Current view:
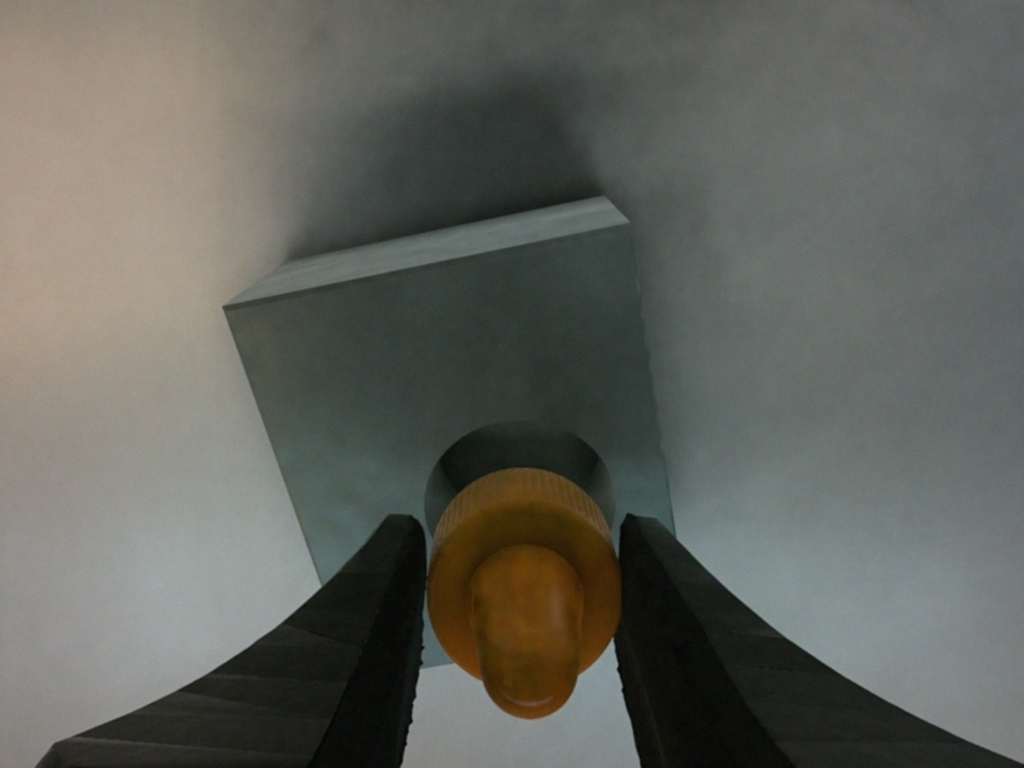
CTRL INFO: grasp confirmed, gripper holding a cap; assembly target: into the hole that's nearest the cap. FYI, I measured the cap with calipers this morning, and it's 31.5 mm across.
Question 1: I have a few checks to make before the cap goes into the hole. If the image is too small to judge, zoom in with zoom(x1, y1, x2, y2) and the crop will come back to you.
zoom(230, 278, 720, 768)
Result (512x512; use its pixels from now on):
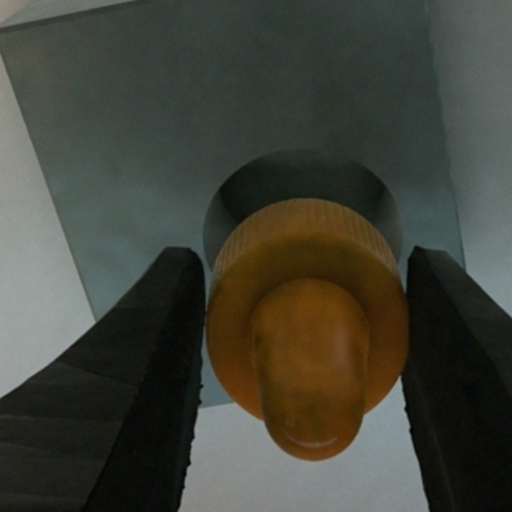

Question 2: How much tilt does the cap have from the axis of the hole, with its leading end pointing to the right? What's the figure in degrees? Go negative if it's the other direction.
-1

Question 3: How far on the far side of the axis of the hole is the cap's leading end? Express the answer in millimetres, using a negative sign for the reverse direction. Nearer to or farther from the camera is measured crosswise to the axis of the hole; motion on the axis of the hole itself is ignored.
0

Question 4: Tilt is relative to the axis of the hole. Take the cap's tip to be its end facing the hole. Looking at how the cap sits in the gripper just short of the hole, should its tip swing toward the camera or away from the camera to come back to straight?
Its tip should swing 15° toward the camera.

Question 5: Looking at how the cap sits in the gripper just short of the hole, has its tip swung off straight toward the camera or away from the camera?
Its tip has swung 15° away from the camera.

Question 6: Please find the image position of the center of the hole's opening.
(303, 239)

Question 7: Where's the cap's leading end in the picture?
(305, 289)

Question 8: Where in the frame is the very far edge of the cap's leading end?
(308, 380)

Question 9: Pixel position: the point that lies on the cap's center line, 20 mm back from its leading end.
(308, 336)

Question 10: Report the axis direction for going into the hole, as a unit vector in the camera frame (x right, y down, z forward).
[0.00, -0.36, 0.93]

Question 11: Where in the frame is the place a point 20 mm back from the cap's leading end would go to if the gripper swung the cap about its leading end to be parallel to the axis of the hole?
(307, 369)

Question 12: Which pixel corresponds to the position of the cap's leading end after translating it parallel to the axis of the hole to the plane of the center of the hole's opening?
(304, 239)

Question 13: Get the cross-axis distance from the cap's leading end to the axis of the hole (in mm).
0

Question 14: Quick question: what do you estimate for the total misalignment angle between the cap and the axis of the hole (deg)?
15
